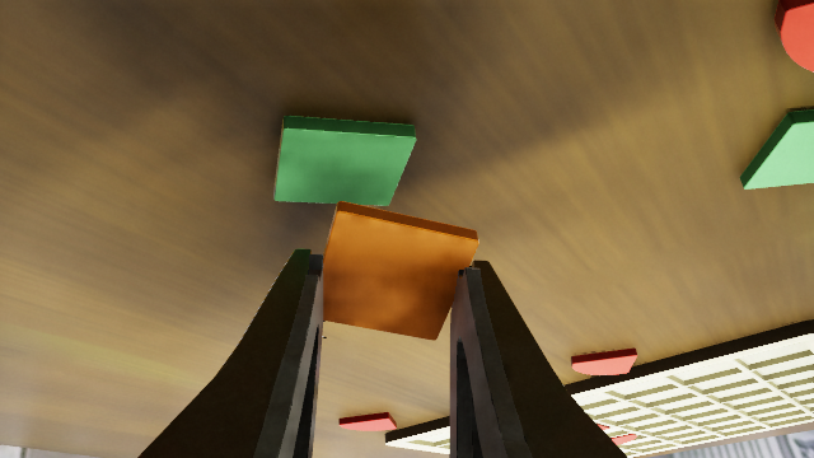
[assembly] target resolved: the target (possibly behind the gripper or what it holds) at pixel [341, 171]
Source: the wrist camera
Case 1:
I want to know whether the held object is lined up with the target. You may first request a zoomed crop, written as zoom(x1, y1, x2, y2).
zoom(230, 0, 590, 360)
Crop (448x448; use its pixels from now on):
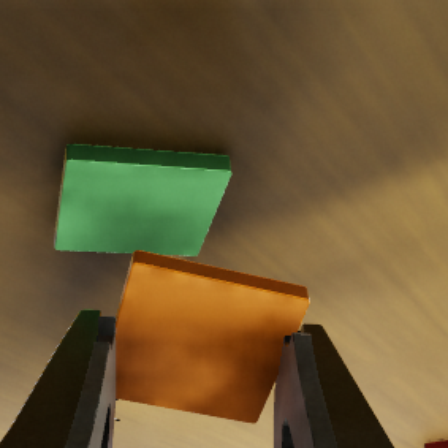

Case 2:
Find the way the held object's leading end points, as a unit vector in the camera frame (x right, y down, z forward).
[-0.03, -0.60, 0.80]

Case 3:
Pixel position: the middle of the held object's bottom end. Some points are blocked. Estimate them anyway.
(199, 335)

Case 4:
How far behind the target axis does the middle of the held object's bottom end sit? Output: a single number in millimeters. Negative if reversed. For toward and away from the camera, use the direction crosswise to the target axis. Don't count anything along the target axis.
-2

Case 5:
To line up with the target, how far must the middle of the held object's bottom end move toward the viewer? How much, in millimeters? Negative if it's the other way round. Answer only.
-2

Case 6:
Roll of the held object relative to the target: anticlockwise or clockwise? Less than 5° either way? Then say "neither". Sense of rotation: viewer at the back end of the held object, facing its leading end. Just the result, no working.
neither

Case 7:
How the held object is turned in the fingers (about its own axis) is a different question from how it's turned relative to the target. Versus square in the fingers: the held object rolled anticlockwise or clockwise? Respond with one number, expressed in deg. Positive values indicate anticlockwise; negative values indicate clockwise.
-12

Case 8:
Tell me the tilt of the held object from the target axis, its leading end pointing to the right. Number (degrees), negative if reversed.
+4

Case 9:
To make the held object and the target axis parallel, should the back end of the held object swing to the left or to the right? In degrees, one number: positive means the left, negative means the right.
-4

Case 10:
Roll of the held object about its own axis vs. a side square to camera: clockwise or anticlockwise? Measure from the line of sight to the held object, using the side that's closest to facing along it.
clockwise

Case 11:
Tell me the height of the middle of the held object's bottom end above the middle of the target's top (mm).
23 mm

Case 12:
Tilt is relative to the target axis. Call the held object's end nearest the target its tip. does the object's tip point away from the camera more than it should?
yes

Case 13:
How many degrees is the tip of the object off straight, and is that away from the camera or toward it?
25°, away from the camera

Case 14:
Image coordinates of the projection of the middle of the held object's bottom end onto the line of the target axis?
(146, 345)

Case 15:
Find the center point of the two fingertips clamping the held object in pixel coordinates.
(199, 343)

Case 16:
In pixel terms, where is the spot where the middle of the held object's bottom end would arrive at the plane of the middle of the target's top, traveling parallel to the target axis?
(187, 202)

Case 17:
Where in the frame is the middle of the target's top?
(138, 213)

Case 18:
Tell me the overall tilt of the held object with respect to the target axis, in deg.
25°
